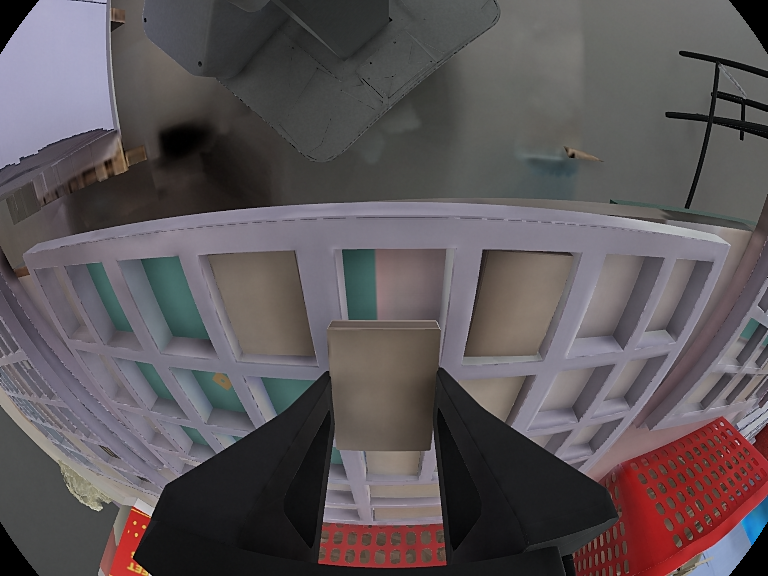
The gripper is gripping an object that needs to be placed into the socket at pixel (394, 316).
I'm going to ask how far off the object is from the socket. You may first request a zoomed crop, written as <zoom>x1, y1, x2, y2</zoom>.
<zoom>210, 170, 530, 490</zoom>
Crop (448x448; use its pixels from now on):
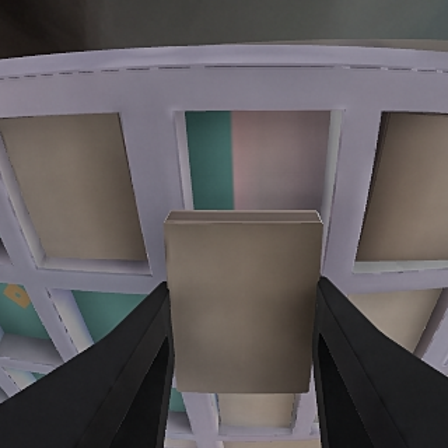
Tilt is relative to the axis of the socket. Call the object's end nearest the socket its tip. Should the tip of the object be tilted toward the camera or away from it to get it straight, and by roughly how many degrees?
Toward the camera, 20°
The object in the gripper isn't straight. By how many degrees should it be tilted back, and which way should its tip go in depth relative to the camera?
20°, tip toward the camera
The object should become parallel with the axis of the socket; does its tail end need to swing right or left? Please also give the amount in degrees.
0 deg
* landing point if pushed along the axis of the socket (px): [244, 261]
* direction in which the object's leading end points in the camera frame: [0.01, -0.21, 0.98]
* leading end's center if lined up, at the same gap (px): [258, 244]
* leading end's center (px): [243, 300]
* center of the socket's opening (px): [258, 205]
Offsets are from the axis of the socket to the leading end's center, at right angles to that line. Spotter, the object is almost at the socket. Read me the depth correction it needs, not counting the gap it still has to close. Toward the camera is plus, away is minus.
+21 mm
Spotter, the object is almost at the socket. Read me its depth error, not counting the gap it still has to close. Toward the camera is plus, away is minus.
-21 mm
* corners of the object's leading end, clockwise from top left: [170, 209], [317, 209], [305, 372], [181, 371]
